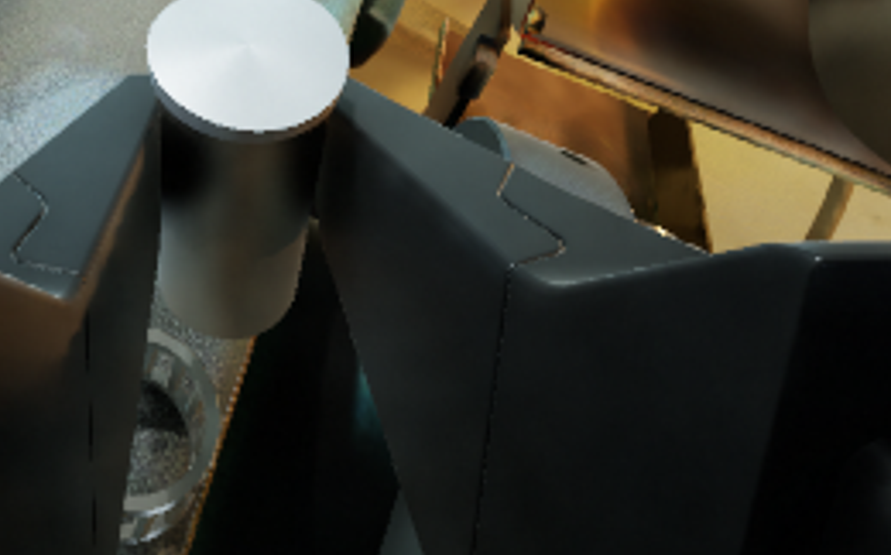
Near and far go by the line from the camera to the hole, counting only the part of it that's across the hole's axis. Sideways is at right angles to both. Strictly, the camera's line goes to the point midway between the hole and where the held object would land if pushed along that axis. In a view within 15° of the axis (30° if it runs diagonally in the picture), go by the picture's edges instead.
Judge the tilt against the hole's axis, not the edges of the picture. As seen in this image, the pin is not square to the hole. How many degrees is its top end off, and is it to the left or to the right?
9 degrees, to the left
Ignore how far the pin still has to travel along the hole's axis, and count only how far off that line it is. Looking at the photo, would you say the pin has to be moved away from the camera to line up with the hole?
No
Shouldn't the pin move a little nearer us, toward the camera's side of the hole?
Yes
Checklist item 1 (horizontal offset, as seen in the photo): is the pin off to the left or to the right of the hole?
Right
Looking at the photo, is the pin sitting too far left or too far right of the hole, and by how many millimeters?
Too far right, 4.7 mm
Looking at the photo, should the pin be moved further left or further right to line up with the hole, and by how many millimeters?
Further left, 4.7 mm
